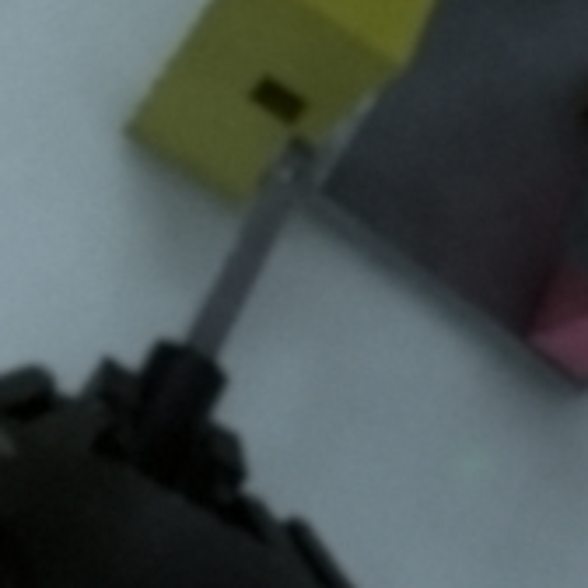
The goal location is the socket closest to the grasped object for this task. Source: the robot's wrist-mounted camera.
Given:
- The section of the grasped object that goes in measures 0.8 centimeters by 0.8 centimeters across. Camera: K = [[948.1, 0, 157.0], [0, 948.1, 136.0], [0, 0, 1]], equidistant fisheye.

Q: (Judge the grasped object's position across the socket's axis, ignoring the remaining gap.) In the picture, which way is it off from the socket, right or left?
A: right
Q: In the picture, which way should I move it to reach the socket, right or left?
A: left
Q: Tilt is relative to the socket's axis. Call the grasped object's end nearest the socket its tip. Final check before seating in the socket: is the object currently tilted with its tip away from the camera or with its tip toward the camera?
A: It is tilted with its tip 2° away from the camera.
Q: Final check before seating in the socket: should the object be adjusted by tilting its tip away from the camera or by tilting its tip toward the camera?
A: It should be adjusted by tilting its tip 2° toward the camera.
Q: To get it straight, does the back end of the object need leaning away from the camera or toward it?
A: Away from the camera
